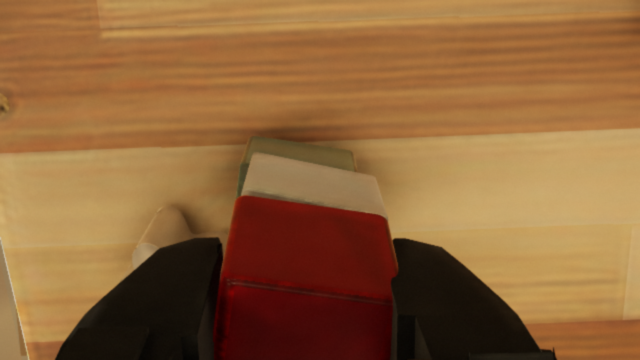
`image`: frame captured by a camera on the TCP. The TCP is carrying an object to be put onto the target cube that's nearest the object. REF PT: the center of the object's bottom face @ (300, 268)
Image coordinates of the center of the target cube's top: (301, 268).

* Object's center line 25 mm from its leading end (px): (299, 350)
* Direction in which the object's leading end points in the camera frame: [-0.01, -0.43, 0.90]
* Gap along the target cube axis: 4 mm
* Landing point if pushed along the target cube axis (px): (301, 259)
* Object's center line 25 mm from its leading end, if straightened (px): (298, 332)

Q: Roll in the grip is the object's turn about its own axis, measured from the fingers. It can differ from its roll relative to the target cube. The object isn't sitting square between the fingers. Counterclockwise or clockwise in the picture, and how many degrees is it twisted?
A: Clockwise, 10°

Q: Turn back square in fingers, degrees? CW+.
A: -10°

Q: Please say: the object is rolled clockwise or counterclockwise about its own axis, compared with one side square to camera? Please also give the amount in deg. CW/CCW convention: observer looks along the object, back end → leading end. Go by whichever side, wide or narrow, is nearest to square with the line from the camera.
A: Clockwise, 8°

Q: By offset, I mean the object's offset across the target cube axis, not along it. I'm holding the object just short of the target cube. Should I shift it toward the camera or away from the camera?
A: I should shift it away from the camera.

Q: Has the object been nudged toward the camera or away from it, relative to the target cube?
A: Toward it

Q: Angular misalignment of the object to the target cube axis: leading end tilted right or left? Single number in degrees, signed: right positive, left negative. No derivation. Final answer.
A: 0

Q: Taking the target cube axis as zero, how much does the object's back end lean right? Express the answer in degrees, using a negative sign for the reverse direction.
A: 0

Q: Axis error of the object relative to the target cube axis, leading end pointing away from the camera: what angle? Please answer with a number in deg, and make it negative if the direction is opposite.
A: -8

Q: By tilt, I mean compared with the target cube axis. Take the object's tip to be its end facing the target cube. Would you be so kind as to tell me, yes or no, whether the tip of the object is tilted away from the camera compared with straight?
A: No

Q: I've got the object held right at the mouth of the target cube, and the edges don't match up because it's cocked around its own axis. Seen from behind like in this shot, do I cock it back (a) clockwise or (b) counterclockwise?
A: a
